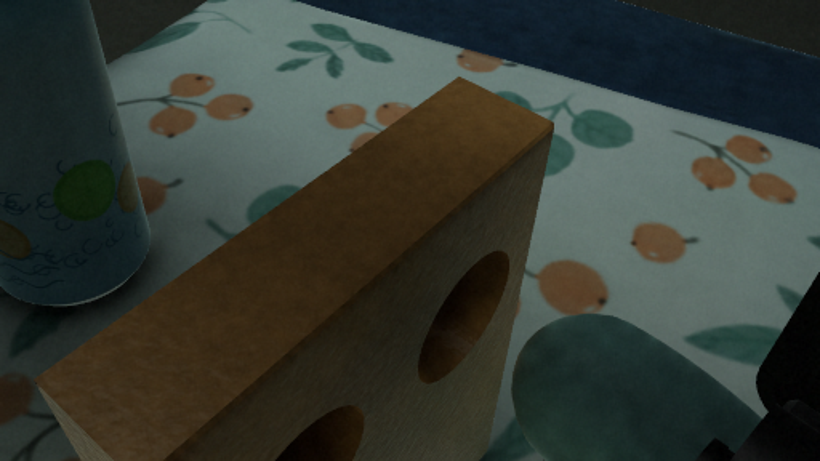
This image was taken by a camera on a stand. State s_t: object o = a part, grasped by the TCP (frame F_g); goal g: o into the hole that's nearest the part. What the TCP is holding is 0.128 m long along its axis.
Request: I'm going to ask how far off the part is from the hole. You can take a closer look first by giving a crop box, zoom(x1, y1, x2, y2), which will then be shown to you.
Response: zoom(330, 21, 770, 461)
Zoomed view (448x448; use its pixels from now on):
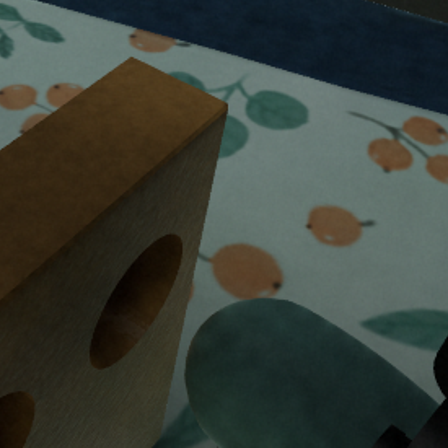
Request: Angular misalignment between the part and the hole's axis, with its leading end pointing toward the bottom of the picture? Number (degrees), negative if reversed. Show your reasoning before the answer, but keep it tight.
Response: Leading end at (201, 332)
30 mm back along its center line: (331, 427)
If it were straight, that would be at (337, 420)
The difference has a component of 8.9 px toward the bottom of the picture
At about 5.51 px/mm, that's 8.9 / 5.51 = 1.6 mm
Its rear end leans asin(1.6 / 30) = 3° that way, so its leading end points toward the top of the picture
Answer: -3
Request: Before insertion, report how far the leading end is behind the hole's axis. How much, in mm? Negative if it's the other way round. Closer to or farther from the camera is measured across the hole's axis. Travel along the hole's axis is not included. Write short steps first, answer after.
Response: Leading end at (201, 332), hole at (138, 302)
Gap along the axis ≈ 14.8 mm
Pushed straight in, it lands at (141, 294)
Its miss has a component of 1.4 px toward the viewer
Scale that way ≈ 1.52 px/mm
Offset = 1.4 / 1.52 = 0.9 mm
Answer: -0.9
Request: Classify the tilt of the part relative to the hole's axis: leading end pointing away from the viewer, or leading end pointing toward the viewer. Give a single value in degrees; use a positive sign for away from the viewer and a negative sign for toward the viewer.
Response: 6
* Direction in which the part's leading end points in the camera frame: [-0.70, -0.49, 0.53]
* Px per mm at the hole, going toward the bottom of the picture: 4.8
